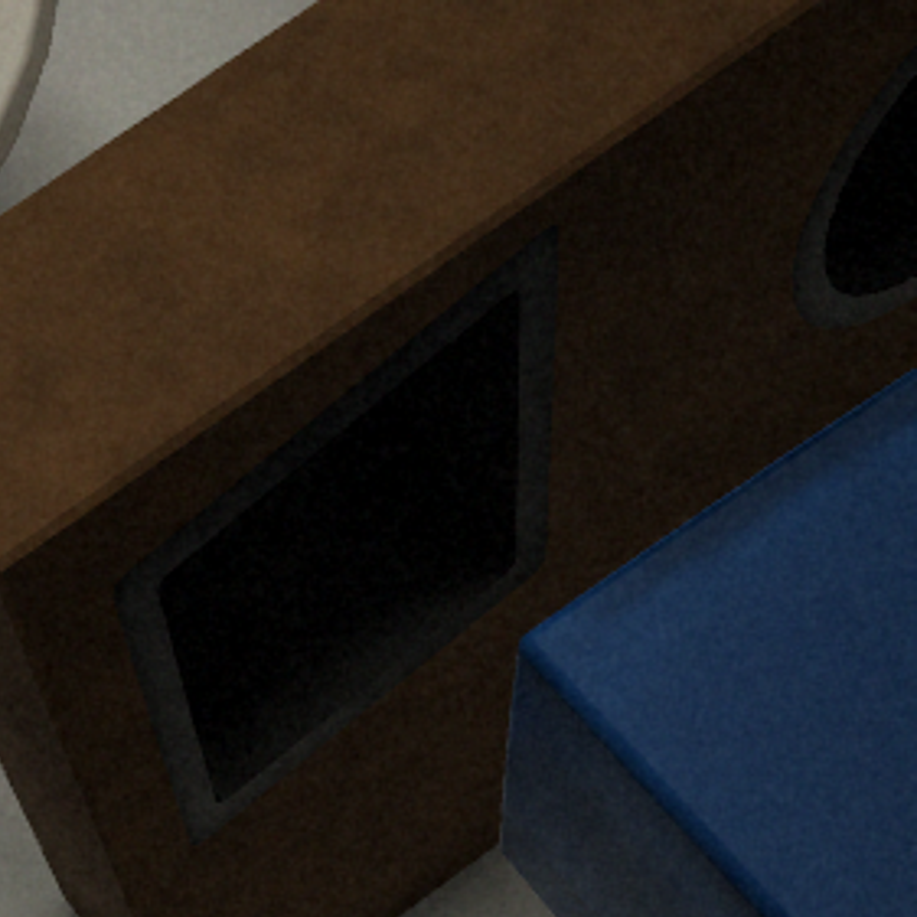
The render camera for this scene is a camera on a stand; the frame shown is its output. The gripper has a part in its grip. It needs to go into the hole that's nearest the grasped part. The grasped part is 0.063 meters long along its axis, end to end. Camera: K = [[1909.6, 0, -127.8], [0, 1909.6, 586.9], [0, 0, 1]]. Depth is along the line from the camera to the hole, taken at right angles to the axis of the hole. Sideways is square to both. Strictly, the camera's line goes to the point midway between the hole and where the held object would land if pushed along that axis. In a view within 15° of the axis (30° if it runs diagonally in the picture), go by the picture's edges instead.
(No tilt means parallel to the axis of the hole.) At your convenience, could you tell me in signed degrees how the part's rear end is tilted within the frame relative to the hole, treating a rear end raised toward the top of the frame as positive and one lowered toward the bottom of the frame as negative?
-4°

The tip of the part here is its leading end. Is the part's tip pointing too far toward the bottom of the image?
No

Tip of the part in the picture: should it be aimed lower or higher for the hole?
lower

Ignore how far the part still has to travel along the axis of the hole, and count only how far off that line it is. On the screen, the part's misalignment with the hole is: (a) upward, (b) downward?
(a) upward
